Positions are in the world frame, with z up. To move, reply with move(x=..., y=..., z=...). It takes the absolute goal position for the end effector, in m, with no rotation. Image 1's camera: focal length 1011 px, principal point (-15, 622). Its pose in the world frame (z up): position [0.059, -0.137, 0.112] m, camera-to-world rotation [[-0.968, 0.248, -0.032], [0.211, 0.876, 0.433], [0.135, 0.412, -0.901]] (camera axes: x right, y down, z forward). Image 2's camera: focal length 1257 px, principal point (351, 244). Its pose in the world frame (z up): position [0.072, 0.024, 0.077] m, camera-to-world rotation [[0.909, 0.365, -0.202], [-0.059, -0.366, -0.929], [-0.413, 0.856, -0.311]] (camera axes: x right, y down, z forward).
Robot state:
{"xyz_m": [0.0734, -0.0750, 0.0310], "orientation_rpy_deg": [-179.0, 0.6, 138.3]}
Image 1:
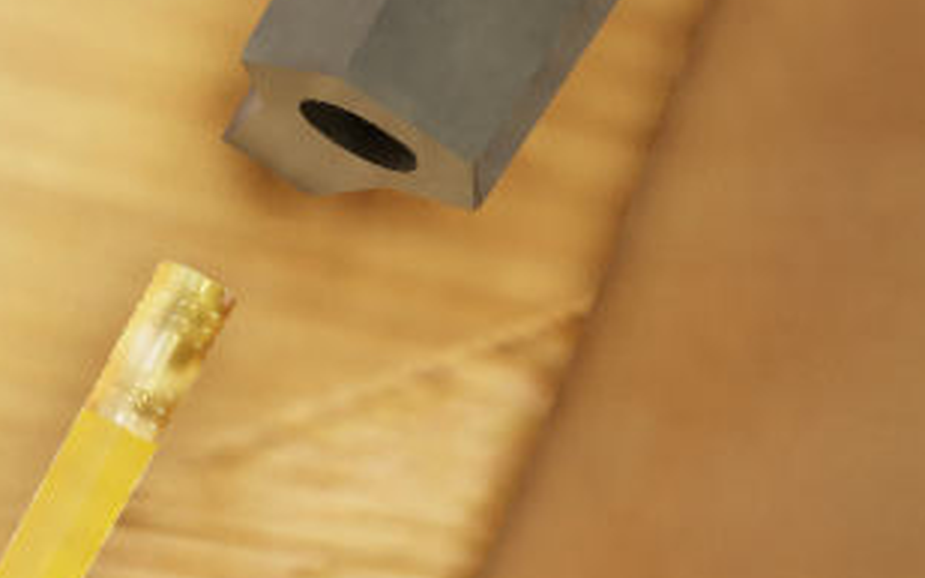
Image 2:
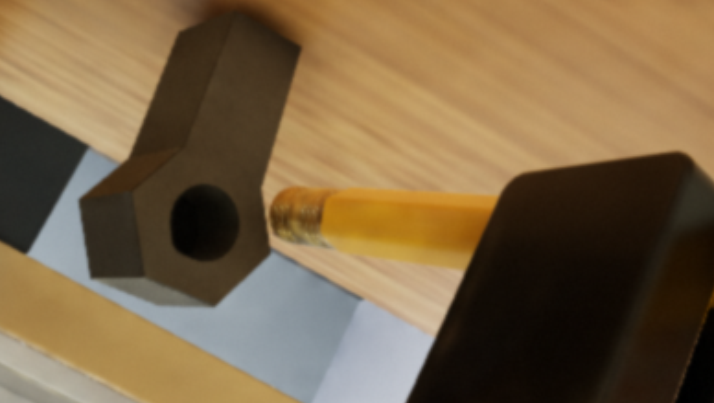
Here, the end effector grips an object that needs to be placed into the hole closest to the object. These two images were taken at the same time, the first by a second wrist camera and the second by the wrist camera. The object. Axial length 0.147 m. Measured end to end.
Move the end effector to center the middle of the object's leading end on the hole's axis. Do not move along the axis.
move(x=0.0704, y=-0.0723, z=0.0339)
